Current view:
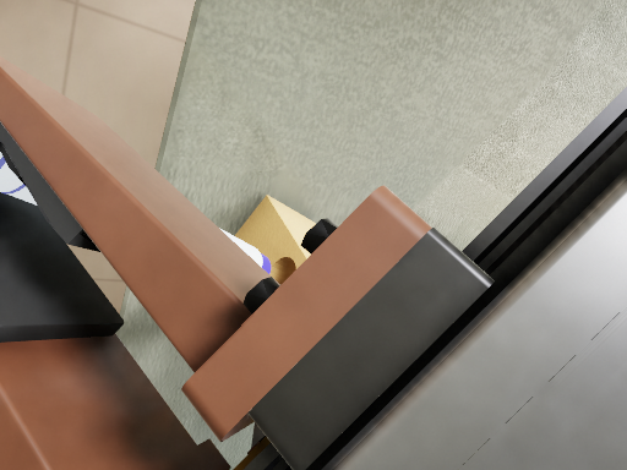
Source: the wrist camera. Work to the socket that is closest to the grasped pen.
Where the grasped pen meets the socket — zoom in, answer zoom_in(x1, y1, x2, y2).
zoom_in(210, 210, 340, 340)
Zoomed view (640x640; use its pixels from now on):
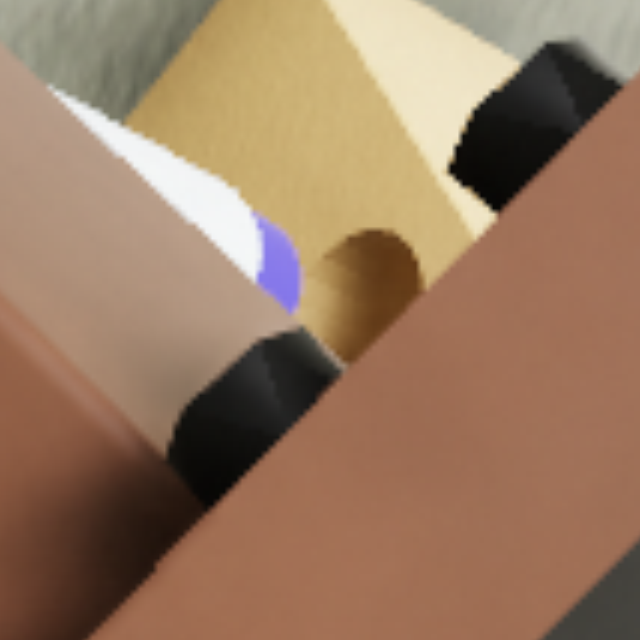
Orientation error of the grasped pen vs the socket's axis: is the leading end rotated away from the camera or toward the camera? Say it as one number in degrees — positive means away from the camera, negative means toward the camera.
24.1
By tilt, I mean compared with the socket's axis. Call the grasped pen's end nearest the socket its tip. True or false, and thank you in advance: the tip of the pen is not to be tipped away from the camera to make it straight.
True
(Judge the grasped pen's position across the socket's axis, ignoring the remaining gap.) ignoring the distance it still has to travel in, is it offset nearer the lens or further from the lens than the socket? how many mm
further from the lens, 2 mm
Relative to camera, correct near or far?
Near
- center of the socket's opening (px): [347, 332]
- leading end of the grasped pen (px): [235, 290]
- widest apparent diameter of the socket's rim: 222 px
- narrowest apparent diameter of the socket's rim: 132 px
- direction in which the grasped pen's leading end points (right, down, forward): [0.36, 0.29, 0.88]
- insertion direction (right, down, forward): [0.68, 0.38, 0.63]
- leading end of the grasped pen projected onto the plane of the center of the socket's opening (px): [329, 331]
